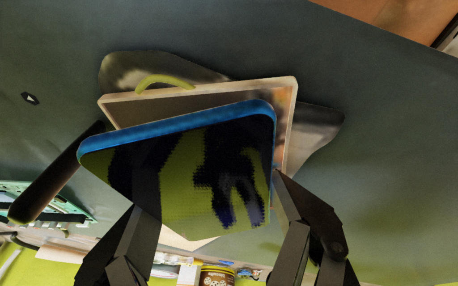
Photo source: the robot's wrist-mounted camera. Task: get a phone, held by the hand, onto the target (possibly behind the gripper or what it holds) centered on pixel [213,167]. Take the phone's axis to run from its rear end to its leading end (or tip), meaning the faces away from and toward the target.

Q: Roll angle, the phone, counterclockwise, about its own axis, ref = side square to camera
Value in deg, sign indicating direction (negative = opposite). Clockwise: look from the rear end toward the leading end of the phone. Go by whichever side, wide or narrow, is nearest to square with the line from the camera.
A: 10
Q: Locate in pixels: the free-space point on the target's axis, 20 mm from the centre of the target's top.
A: [209, 190]
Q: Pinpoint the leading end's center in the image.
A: [210, 193]
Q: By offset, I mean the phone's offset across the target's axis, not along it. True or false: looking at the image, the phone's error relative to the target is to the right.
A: True
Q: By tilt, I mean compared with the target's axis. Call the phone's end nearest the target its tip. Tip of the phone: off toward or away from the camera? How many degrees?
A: Toward, 2°
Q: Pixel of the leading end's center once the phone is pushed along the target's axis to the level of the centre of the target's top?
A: [215, 167]
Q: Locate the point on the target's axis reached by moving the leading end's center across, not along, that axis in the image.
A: [208, 193]
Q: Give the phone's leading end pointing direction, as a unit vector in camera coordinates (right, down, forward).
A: [-0.15, -0.76, 0.64]
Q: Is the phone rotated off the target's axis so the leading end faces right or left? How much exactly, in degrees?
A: 14 degrees left
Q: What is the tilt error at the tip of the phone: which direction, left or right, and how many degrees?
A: Left, 14°
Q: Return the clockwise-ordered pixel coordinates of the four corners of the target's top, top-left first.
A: [100, 101], [292, 84], [281, 207], [176, 206]
